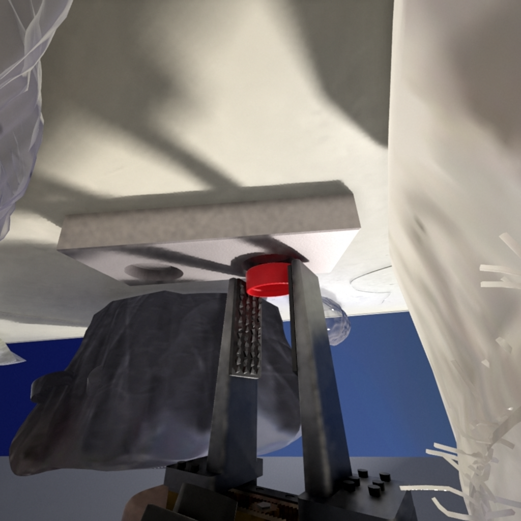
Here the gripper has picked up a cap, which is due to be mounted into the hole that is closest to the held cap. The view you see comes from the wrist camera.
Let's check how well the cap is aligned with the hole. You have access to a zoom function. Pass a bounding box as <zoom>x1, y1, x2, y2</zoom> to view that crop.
<zoom>220, 210, 320, 310</zoom>
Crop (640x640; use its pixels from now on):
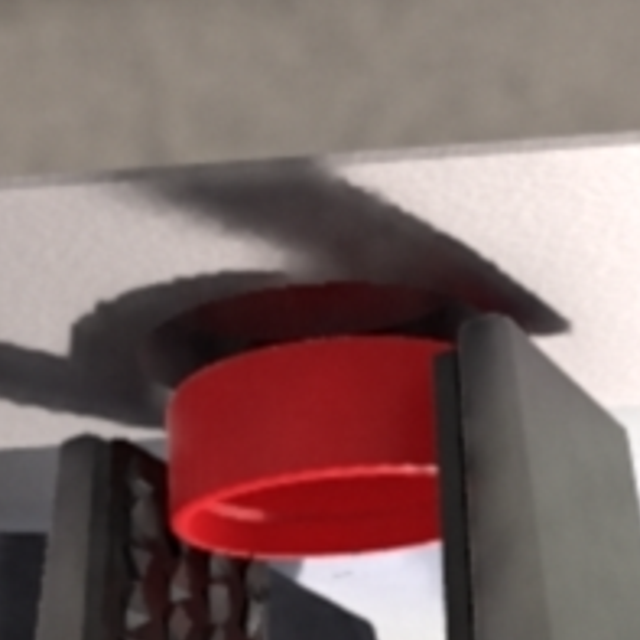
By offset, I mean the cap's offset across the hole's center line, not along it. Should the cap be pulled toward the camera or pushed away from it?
pulled
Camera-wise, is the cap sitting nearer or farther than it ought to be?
farther
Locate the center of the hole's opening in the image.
(314, 351)
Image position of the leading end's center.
(335, 392)
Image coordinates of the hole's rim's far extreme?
(319, 405)
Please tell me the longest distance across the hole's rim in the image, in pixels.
356
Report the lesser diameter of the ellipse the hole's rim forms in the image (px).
122
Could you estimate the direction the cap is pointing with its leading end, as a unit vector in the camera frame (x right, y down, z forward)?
[-0.06, -0.93, 0.36]
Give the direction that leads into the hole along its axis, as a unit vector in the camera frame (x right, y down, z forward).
[-0.06, -0.93, 0.36]
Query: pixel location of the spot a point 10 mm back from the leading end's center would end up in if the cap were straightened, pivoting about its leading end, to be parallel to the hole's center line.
(344, 502)
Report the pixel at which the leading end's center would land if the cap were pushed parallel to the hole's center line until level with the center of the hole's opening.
(333, 362)
